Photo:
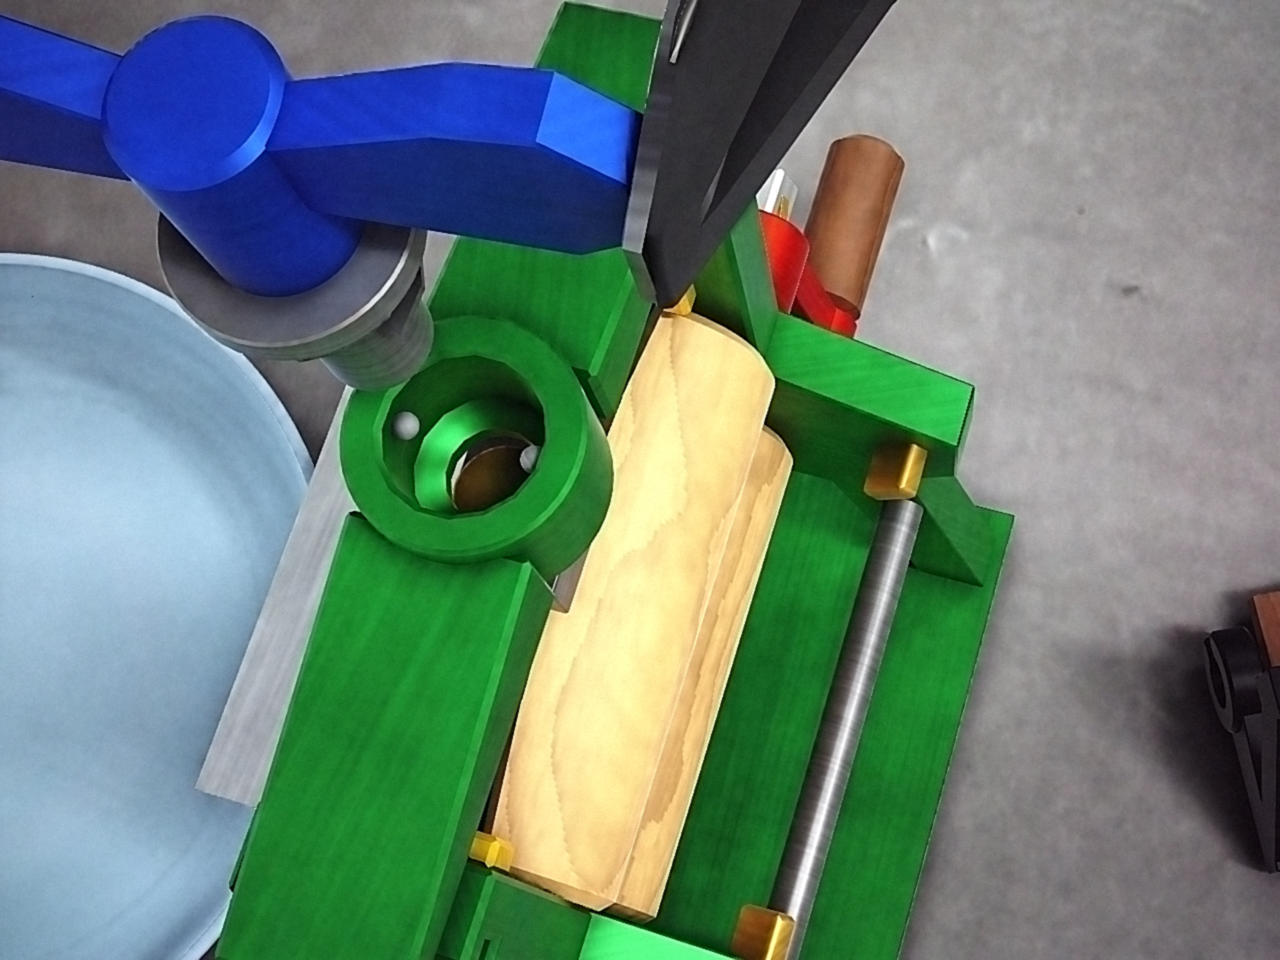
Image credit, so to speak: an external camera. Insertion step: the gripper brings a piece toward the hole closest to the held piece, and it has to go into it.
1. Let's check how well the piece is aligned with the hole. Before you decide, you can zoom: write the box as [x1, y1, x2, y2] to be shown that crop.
[120, 120, 640, 640]
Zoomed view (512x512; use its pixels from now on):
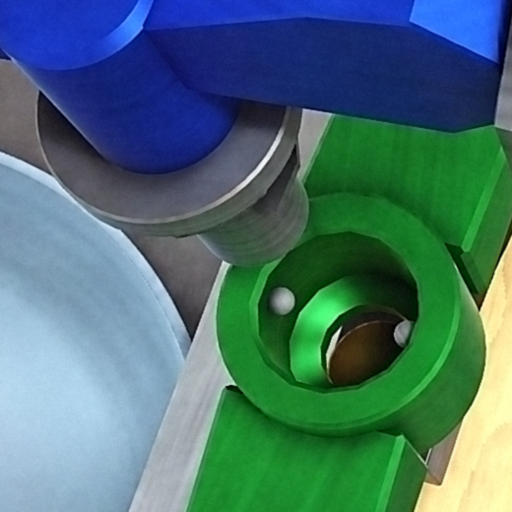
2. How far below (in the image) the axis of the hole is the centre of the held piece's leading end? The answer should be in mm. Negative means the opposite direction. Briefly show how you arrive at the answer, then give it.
Lower end at (257, 218), hole at (336, 307)
Gap along the axis ≈ 24.5 mm
Pushed straight in, it lands at (317, 295)
Its miss has a component of 12.7 px toward the top of the picture
Scale that way ≈ 7.89 px/mm
Offset = 12.7 / 7.89 = 1.6 mm
Final answer: -1.6
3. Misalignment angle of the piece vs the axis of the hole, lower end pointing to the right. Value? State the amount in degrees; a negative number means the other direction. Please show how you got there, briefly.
Lower end at (257, 218)
30 mm back along its center line: (163, 98)
If it were straight, that would be at (160, 92)
The difference has a component of 3.4 px to the right
At about 10.71 px/mm, that's 3.4 / 10.71 = 0.3 mm
Its top leans asin(0.3 / 30) = 1° that way, so its lower end points to the left
Final answer: -1
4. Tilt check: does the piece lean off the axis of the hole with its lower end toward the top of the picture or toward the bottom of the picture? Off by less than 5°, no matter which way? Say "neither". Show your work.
Lower end at (257, 218)
30 mm back along its center line: (163, 98)
If it were straight, that would be at (160, 92)
The difference has a component of 6.5 px toward the bottom of the picture
At about 10.11 px/mm, that's 6.5 / 10.11 = 0.6 mm
Its top leans asin(0.6 / 30) = 1° that way, so its lower end points toward the top of the picture
Final answer: neither
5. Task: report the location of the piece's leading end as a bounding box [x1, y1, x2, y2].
[203, 166, 312, 271]
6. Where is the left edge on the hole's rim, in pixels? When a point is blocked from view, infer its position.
(254, 311)
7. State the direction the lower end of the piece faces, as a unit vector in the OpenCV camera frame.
[0.14, 0.28, 0.95]
